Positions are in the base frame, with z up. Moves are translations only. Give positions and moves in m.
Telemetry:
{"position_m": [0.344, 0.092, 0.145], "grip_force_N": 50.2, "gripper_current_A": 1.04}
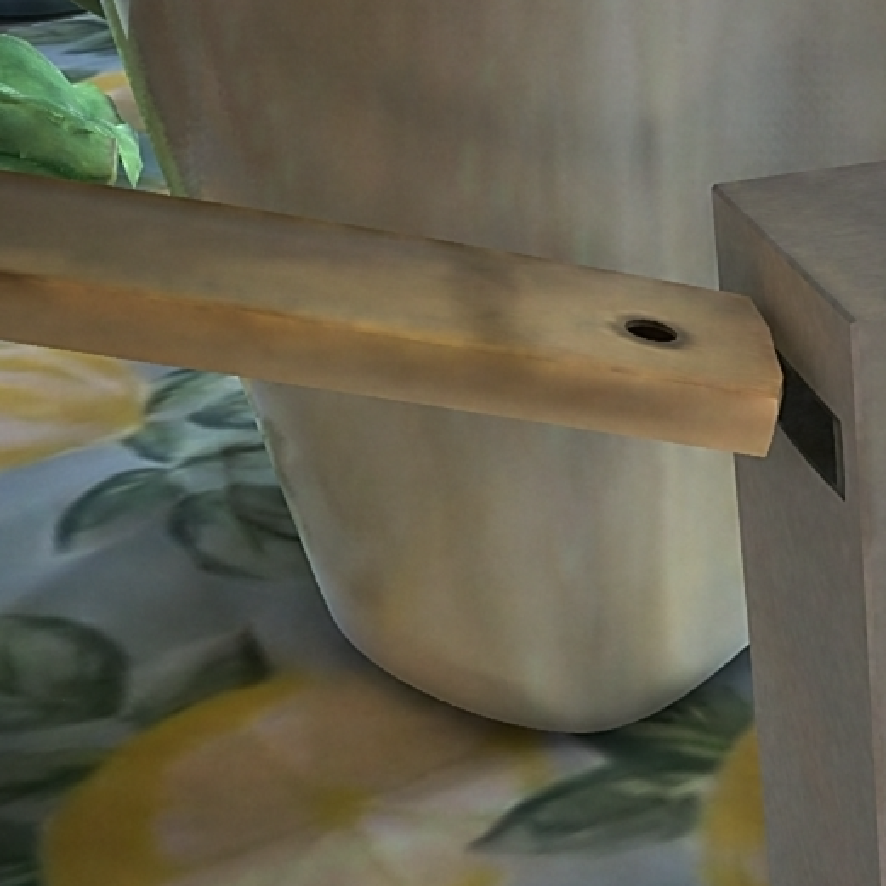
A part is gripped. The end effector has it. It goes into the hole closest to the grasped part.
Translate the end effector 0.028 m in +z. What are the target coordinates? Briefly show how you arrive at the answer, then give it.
Now at [0.344, 0.092, 0.145]
Move by [0.000, 0.000, 0.028]
x: 0.344 + 0.000 = 0.344
y: 0.092 + 0.000 = 0.092
z: 0.145 + 0.028 = 0.173
So: [0.344, 0.092, 0.173]
